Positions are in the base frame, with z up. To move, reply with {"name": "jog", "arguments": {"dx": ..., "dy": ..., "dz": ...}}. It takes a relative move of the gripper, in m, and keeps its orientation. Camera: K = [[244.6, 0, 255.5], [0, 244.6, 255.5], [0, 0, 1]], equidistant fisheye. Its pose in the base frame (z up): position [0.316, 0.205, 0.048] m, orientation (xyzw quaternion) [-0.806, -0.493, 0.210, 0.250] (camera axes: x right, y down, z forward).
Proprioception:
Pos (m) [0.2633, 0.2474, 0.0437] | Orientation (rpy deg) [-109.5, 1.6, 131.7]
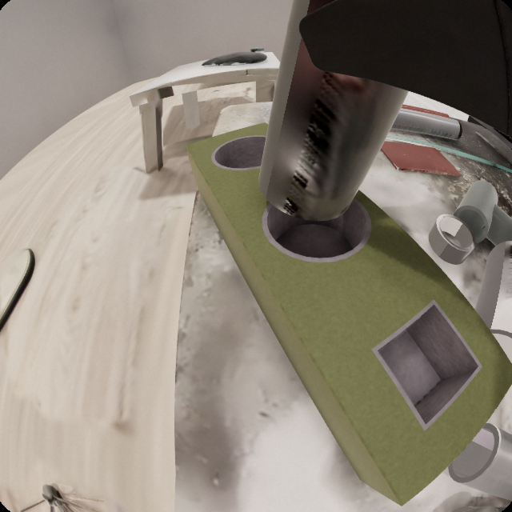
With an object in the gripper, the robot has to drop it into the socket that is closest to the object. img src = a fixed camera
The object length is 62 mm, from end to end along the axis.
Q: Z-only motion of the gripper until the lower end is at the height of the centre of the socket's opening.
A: {"name": "jog", "arguments": {"dx": 0.0000, "dy": 0.0000, "dz": -0.0077}}

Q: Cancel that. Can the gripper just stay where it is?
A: {"name": "jog", "arguments": {"dx": 0.0000, "dy": 0.0000, "dz": 0.0000}}
